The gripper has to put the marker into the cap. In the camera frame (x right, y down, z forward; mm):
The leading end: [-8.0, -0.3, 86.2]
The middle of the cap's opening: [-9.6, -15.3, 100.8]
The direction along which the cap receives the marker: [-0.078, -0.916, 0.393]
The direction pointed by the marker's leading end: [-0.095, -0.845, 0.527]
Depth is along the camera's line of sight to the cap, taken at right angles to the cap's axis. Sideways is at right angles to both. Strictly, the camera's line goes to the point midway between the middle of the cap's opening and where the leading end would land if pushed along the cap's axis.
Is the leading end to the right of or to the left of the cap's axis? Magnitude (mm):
0 mm
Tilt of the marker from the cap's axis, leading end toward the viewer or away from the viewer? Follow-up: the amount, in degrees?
away, 8.8 degrees
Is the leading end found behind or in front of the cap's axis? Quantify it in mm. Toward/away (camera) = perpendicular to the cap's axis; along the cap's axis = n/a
in front, 8 mm
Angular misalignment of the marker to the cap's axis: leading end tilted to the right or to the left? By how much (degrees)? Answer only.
left, 0.5 degrees
